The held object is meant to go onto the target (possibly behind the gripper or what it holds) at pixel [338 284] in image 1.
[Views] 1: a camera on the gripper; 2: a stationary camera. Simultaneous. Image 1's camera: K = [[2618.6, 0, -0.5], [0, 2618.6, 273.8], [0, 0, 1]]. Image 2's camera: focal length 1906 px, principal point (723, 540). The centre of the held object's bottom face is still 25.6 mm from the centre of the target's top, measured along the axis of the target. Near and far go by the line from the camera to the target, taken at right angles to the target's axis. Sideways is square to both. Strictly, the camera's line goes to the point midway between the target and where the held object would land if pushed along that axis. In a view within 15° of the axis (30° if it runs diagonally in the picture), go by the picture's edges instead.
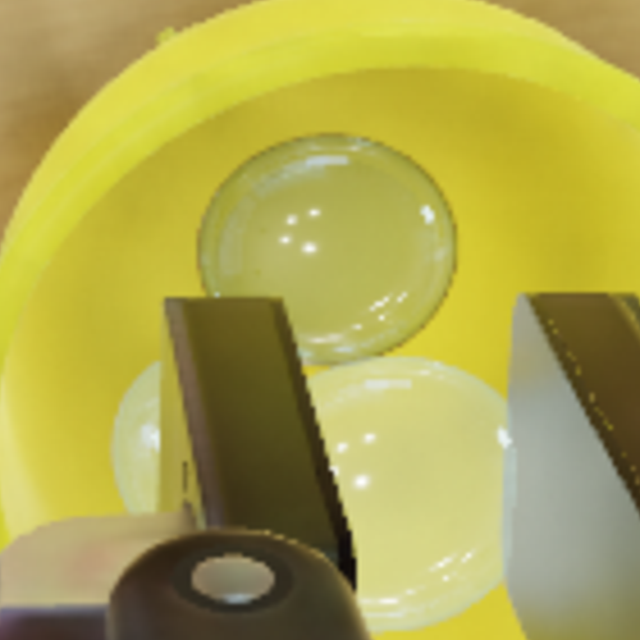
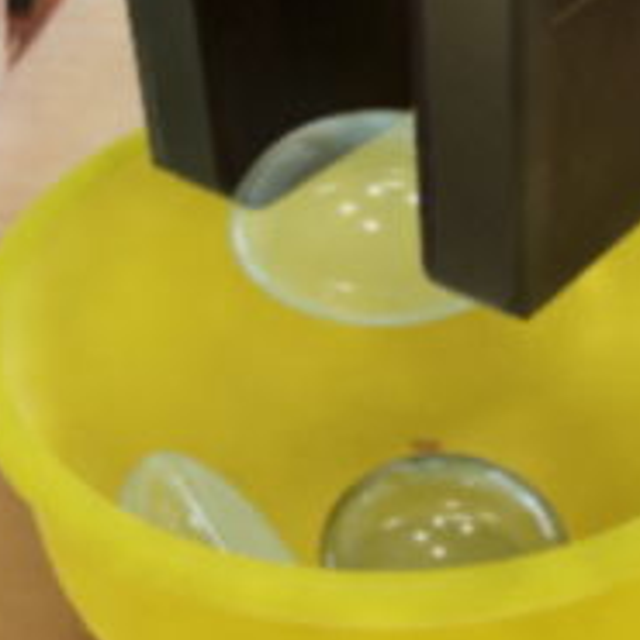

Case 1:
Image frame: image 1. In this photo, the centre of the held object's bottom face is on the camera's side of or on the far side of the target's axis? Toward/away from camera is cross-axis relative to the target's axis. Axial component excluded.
far side

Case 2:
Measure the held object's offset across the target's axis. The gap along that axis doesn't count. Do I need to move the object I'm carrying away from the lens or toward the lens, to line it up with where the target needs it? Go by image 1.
I need to move it toward the lens.
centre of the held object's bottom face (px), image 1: (379, 478)
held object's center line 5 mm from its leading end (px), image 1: (392, 513)
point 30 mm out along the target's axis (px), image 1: (404, 466)
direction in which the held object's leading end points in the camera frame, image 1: [-0.03, -0.40, 0.92]
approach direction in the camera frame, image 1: [-0.03, -0.40, 0.92]
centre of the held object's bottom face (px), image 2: (385, 251)
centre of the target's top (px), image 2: (440, 498)
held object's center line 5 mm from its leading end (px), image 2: (381, 190)
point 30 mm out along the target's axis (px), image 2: (420, 179)
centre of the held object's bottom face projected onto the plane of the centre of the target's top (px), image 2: (407, 518)
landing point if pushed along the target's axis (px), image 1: (326, 322)

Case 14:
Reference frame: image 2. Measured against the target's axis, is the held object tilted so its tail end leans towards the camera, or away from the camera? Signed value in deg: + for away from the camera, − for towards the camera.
0

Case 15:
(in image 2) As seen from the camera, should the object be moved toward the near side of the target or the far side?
far

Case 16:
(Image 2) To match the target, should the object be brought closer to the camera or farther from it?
Farther
